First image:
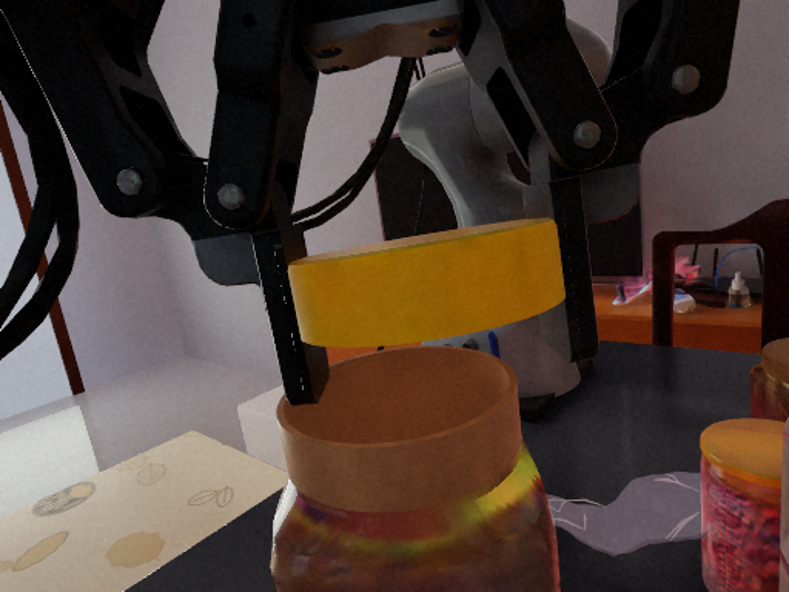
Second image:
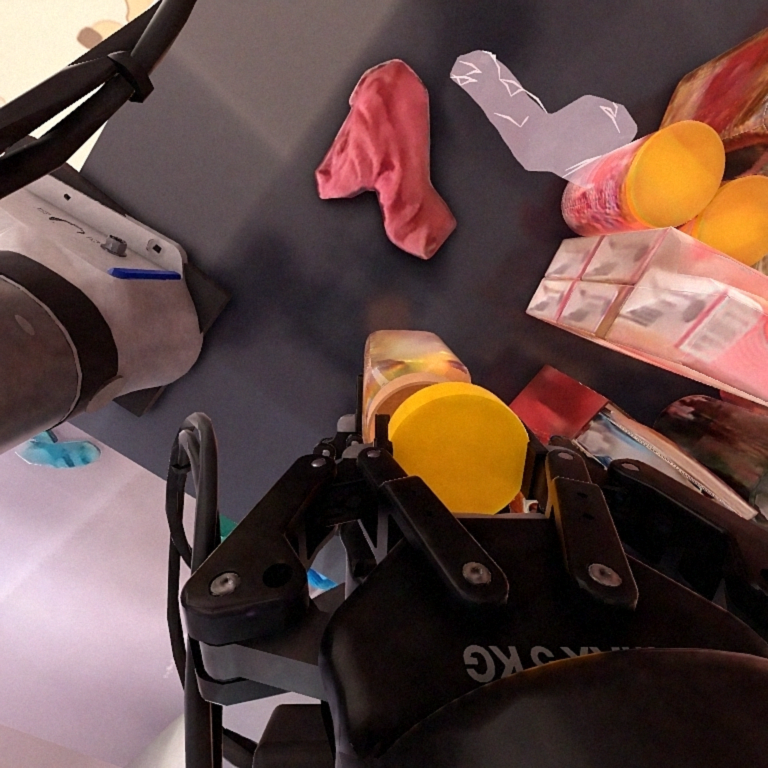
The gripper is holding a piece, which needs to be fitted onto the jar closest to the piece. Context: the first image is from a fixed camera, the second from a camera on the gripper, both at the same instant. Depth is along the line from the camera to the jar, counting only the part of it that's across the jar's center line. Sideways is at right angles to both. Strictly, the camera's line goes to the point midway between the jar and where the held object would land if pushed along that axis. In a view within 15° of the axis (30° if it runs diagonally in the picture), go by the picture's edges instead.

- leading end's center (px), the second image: [450, 446]
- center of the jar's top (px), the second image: [422, 433]
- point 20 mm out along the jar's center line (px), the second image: [429, 455]
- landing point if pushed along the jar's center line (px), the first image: [437, 375]
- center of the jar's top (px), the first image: [395, 384]
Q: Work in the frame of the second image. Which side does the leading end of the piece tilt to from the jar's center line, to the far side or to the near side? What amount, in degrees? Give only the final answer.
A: far side, 4°
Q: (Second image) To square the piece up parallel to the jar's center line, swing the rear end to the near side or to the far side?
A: far side
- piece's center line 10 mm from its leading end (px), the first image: [421, 265]
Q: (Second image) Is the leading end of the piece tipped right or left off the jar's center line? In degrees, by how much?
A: 0°
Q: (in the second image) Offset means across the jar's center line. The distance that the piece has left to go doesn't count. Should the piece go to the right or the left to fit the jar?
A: It should go to the left.
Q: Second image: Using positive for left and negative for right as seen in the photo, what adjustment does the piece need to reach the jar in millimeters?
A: +10.0 mm
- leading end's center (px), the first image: [428, 308]
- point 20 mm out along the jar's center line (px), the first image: [382, 299]
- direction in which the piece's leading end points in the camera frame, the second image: [-0.01, -0.28, 0.96]
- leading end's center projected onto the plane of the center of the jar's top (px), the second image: [443, 429]
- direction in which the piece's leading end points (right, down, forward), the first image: [0.17, 0.98, 0.14]
